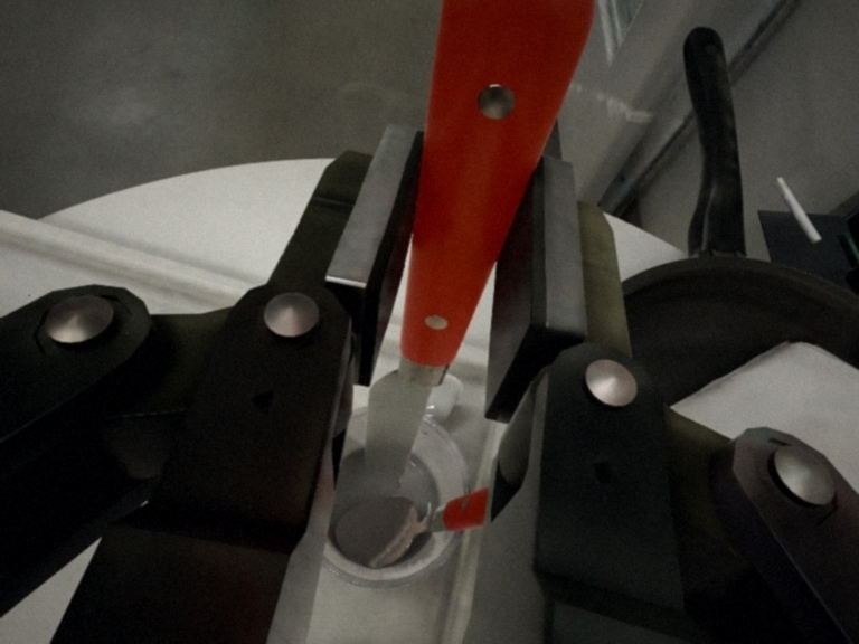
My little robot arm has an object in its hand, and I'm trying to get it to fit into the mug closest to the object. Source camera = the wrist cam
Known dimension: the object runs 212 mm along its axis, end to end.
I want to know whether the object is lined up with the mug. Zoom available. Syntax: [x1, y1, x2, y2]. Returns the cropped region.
[200, 274, 570, 644]
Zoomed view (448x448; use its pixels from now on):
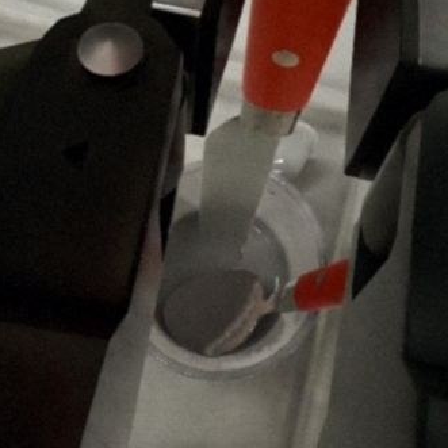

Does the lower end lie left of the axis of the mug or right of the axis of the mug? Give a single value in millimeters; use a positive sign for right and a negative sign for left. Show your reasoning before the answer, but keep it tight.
Lower end at [225, 257], mug at [222, 262]
Gap along the axis ≈ 12.8 mm
Pushed straight in, it lands at [224, 260]
Its miss has a component of 1.6 px right
Scale that way ≈ 2.63 px/mm
Offset = 1.6 / 2.63 = 0.6 mm
Answer: 0.6

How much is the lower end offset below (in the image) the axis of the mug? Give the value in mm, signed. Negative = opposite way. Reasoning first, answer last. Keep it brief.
Lower end at [225, 257], mug at [222, 262]
Gap along the axis ≈ 12.8 mm
Pushed straight in, it lands at [224, 260]
Its miss has a component of 1.5 px up in the image
Scale that way ≈ 2.74 px/mm
Offset = 1.5 / 2.74 = 0.5 mm
Answer: -0.5

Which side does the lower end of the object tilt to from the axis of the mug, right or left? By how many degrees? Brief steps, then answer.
Lower end at [225, 257]
50 mm back along its center line: [236, 211]
If it were straight, that would be at [230, 239]
The difference has a component of 6.1 px right
At about 3.4 px/mm, that's 6.1 / 3.4 = 1.8 mm
Its top leans asin(1.8 / 50) = 2° that way, so its lower end points left
Answer: 2° left

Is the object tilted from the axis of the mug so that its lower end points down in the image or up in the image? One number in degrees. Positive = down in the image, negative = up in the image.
10

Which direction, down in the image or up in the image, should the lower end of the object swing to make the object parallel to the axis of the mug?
Up
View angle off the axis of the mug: 5°
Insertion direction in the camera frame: [-0.10, 0.39, 0.92]
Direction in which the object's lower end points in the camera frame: [-0.14, 0.53, 0.83]
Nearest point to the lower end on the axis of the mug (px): [223, 259]
